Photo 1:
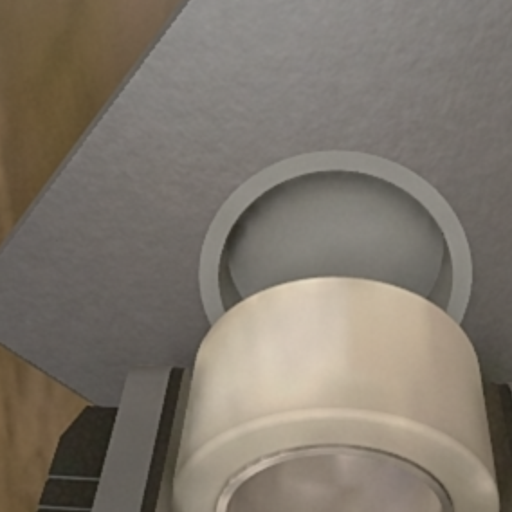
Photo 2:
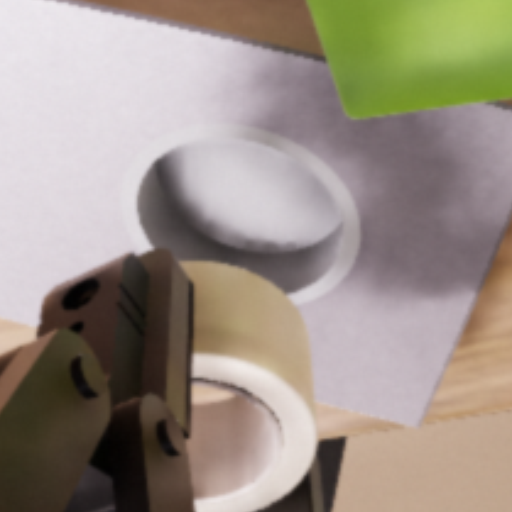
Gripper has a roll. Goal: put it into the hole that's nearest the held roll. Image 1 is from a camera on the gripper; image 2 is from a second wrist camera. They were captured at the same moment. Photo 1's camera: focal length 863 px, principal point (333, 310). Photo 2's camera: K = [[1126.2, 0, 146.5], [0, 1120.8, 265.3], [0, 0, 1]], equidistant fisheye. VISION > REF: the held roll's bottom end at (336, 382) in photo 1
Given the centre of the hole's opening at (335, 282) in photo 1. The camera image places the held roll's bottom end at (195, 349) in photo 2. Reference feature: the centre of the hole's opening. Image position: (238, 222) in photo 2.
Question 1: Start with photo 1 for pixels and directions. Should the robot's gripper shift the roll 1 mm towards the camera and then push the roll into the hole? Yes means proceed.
No. That move goes the wrong way. Swing the roll's rear end 15° towards the camera, pivoting on its leading end. Move the roll 1 mm away from the camera. Then slide it straight in.
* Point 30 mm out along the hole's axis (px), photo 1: (337, 373)
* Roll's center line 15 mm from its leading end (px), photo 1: (335, 468)
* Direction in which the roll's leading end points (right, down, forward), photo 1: [0.01, -0.67, 0.74]
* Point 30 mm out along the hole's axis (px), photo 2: (202, 334)
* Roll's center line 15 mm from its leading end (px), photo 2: (194, 410)
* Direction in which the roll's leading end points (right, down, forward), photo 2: [0.05, -0.61, 0.79]
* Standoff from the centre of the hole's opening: 33 mm
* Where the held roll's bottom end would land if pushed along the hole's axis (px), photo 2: (236, 224)
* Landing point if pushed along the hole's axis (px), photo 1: (334, 279)
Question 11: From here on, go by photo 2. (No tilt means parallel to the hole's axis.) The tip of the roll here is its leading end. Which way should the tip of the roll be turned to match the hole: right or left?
Right
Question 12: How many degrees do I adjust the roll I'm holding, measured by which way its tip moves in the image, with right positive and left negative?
11°
